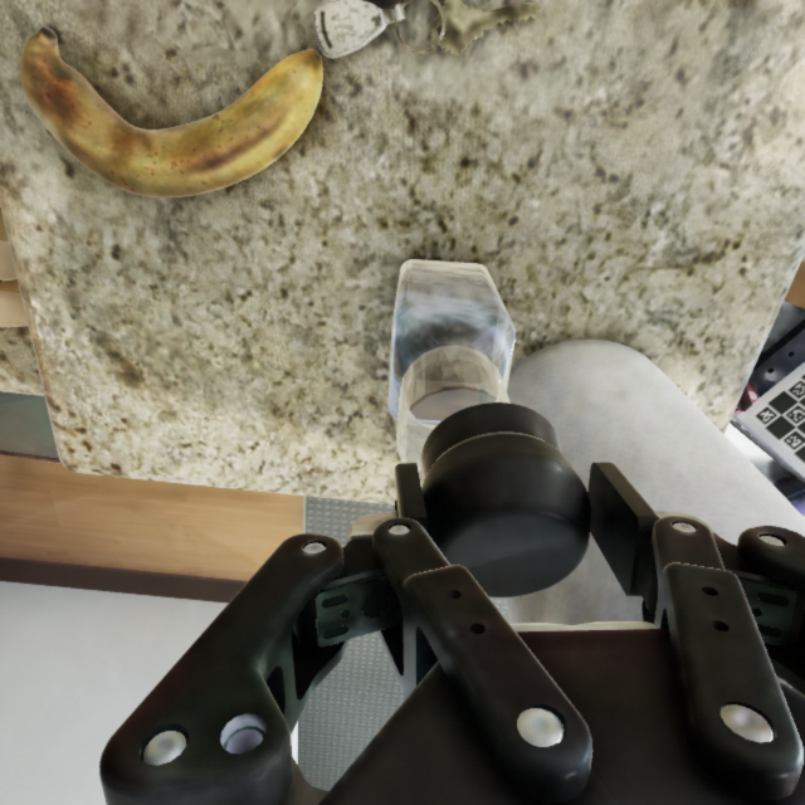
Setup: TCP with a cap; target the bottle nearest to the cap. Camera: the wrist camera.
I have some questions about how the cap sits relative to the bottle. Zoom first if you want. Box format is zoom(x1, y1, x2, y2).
zoom(310, 330, 630, 650)
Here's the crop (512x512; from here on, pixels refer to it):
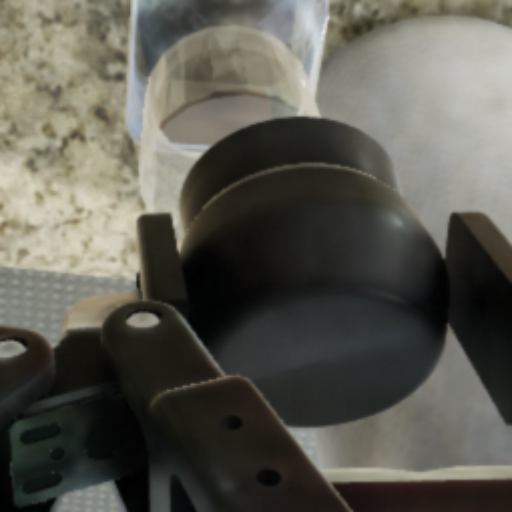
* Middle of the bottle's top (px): [236, 181]
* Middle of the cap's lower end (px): [287, 201]
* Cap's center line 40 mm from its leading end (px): [320, 354]
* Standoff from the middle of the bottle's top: 6.3 mm
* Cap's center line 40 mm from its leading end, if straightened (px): [313, 324]
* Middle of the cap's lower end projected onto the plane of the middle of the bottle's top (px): [284, 185]
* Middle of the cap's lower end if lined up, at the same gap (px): [238, 196]
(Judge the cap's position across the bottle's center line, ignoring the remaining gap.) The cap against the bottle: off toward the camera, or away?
away
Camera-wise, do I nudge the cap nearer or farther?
nearer
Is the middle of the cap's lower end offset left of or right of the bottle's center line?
Right
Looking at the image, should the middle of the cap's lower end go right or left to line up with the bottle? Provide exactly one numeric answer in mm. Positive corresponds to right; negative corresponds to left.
-10.5
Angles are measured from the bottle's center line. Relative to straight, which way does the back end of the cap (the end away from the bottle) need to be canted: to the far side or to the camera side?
Camera side
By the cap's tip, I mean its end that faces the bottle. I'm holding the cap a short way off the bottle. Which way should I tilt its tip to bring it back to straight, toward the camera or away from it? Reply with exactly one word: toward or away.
away
